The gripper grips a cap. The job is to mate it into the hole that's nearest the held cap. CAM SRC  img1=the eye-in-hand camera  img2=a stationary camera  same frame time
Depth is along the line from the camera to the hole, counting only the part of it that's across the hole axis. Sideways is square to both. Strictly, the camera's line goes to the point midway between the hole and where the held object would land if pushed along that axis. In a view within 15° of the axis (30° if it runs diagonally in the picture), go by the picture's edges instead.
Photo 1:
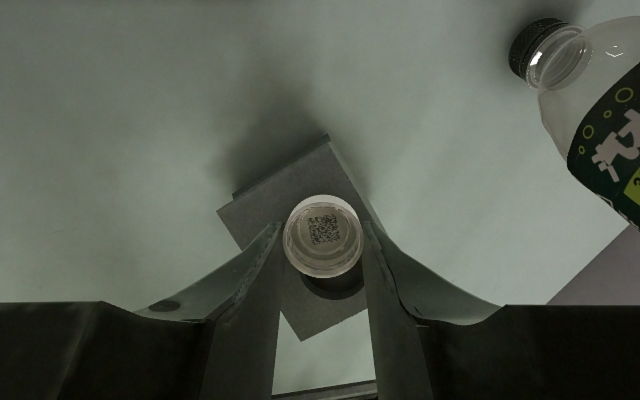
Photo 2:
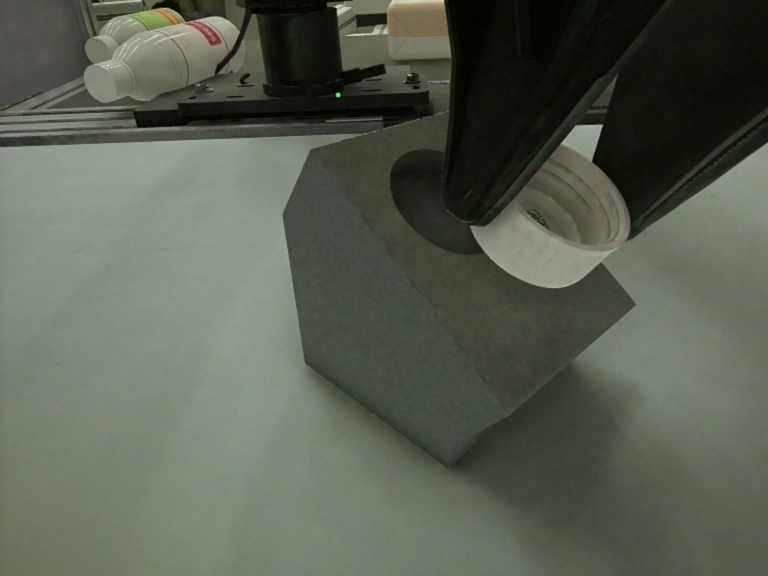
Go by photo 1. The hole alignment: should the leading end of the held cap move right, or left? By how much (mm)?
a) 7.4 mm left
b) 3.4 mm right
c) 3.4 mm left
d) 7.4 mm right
d
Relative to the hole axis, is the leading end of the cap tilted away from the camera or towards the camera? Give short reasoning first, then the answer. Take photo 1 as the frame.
Leading end at x=323, y=228
10 mm back along its center line: x=323, y=237
If it were straight, that would be at x=321, y=235
The difference has a component of 1.5 px away from the camera
At about 2.52 px/mm, that's 1.5 / 2.52 = 0.6 mm
Its back end leans asin(0.6 / 10) = 3° that way, so its leading end points towards the camera
So: Towards
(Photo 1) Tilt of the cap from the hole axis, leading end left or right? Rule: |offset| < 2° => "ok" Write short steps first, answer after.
Leading end at x=323, y=228
10 mm back along its center line: x=323, y=237
If it were straight, that would be at x=321, y=235
The difference has a component of 1.8 px right
At about 2.63 px/mm, that's 1.8 / 2.63 = 0.7 mm
Its back end leans asin(0.7 / 10) = 4° that way, so its leading end points left
So: Left
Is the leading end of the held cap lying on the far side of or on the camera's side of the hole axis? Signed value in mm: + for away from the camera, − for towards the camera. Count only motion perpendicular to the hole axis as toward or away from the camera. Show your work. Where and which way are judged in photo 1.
Photo 1: leading end at x=323, y=228, hole at x=334, y=266
Photo 2: leading end at x=526, y=234, hole at x=449, y=199
Let g be the gap along the axis, d the offset away from photo 1's camera, and s the offset to the right in photo 1
s ≈ -7.4 mm
In photo 1 it looks -14.5 mm out along the axis: 0.36 g + 0.93 d + 0.05 s = -14.5
In photo 2 it looks 4.4 mm out along the axis: 0.77 g + 0.56 d - 0.32 s = 4.4
Solving: g = 19.1 mm, d = -22.6 mm
So: -22.6
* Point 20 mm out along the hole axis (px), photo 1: x=331, y=284
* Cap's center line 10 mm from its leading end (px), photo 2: x=552, y=203
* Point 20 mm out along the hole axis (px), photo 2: x=491, y=146
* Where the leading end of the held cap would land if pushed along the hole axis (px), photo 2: x=479, y=278
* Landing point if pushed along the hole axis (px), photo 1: x=326, y=217
